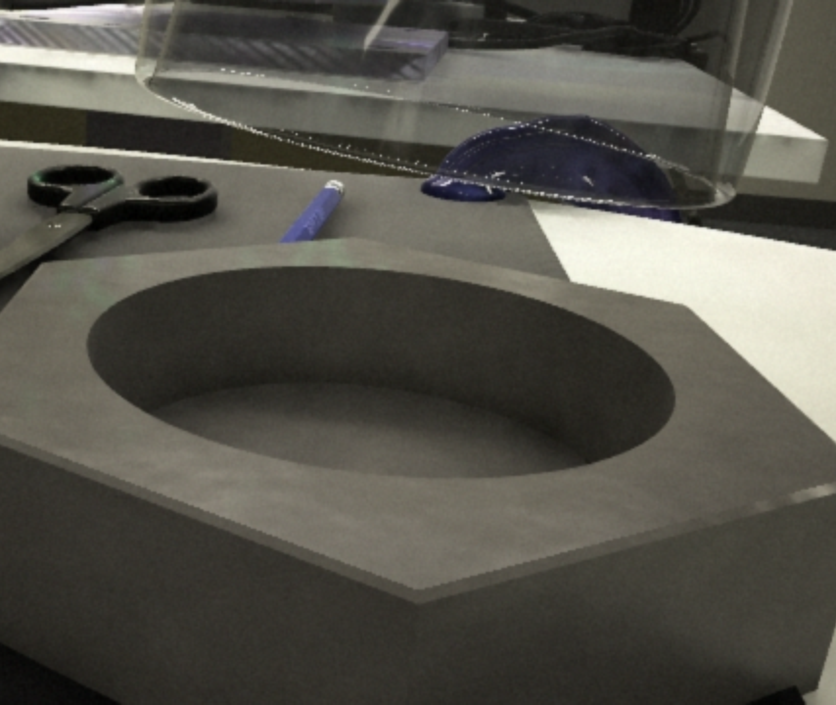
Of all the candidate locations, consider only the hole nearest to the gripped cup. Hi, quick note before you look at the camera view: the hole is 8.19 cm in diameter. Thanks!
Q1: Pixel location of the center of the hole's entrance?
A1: (373, 346)

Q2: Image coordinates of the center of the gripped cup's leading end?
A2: (425, 129)

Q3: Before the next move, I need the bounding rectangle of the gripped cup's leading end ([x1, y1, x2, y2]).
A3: [134, 70, 732, 211]

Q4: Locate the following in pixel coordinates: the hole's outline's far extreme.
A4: (384, 270)

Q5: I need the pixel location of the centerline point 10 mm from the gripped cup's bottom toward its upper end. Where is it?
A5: (443, 52)

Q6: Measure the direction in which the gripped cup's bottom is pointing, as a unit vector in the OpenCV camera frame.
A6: [-0.17, 0.93, 0.34]

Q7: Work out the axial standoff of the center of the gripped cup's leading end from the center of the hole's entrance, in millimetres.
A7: 31.4 mm

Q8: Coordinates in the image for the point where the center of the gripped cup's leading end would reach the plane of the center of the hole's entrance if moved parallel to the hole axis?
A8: (400, 352)

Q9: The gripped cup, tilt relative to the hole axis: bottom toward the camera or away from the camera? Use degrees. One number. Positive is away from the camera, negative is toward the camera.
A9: -2

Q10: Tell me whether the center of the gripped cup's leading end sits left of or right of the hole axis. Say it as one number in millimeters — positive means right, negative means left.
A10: 3.8

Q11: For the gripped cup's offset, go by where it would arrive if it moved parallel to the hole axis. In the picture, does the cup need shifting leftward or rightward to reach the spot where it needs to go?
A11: It needs shifting leftward.

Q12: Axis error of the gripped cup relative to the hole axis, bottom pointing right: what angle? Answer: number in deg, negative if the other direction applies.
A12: -7
